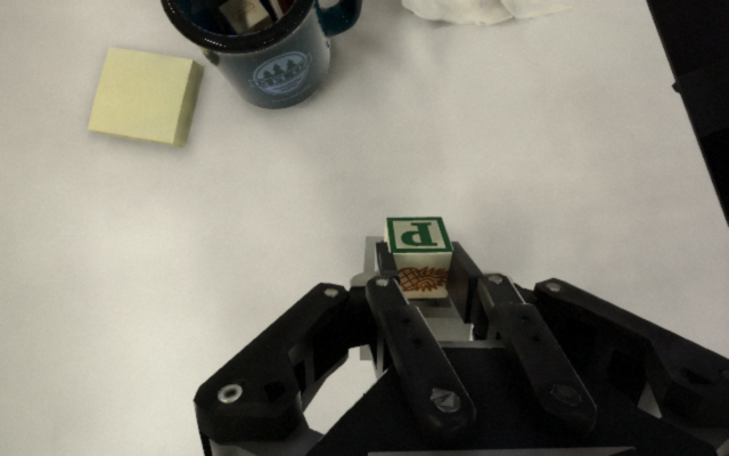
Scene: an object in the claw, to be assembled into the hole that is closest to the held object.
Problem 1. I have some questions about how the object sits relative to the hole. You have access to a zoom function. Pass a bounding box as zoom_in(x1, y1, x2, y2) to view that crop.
zoom_in(330, 210, 480, 360)
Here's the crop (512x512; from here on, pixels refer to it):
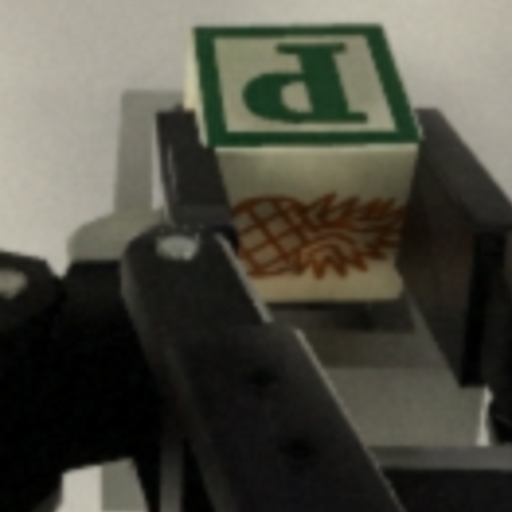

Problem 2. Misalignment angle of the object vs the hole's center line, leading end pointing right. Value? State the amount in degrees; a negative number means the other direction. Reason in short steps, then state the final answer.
Leading end at (283,233)
20 mm back along its center line: (294,133)
If it were straight, that would be at (290,115)
The difference has a component of 4.8 px right
At about 6.93 px/mm, that's 4.8 / 6.93 = 0.7 mm
Its rear end leans asin(0.7 / 20) = 2° that way, so its leading end points left
So: -2

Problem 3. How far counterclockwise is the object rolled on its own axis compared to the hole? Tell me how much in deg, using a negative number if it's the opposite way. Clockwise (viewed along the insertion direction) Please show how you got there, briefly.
Across its leading end, its midline runs from (188,235) to (379,232)
Matched to the hole, that would run from (187,231) to (380,235)
So it's rolled about 3° counterclockwise
So: 3

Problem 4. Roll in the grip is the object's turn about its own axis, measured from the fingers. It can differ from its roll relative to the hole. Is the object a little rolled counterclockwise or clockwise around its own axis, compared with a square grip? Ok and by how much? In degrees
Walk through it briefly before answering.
Across its leading end, its midline runs from (188,235) to (379,232)
Square in the fingers, that would run from (188,236) to (379,231)
So it's rolled about 1° clockwise
So: Clockwise, 1 deg

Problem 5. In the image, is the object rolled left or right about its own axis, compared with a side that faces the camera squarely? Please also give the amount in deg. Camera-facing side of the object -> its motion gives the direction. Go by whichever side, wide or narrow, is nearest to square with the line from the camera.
Right, 12 deg

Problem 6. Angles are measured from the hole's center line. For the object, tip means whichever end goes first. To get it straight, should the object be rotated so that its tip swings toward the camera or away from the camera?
Toward the camera

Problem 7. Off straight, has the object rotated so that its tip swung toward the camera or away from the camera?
Away from the camera
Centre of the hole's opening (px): (286,269)
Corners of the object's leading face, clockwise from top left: (182,172), (361,170), (399,303), (194,306)
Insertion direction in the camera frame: [0.00, 0.94, 0.35]
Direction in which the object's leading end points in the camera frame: [0.00, 0.81, 0.58]
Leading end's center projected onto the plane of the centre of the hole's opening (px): (282,263)
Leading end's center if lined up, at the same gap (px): (288,239)
